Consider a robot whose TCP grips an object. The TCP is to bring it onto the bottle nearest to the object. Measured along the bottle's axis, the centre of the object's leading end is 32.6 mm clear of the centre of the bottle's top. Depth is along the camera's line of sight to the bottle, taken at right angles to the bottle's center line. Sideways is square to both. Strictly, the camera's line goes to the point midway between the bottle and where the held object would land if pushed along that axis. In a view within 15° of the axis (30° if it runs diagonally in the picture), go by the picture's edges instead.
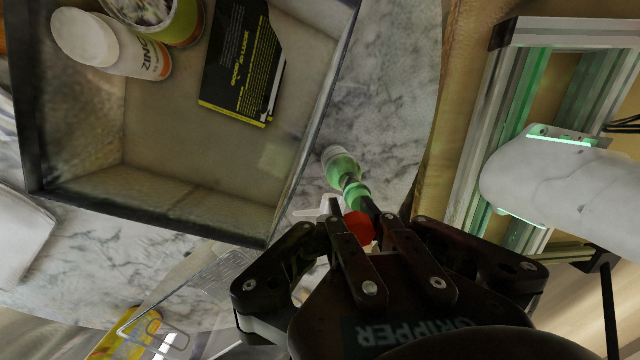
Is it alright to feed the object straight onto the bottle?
No. Tilt the object's rear end 2° to the right, pivoting on its leading end. Shift the object 12.7 mm to the right and 9.4 mm further from the camera. Then guide it straight on.
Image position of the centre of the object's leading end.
(355, 224)
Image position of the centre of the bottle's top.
(362, 205)
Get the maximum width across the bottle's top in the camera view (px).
23
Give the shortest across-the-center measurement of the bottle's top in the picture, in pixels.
20
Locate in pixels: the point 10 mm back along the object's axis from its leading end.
(358, 232)
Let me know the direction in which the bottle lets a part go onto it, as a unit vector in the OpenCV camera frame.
[-0.08, -0.37, 0.93]
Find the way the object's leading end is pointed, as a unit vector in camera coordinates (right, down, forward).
[-0.05, -0.39, 0.92]
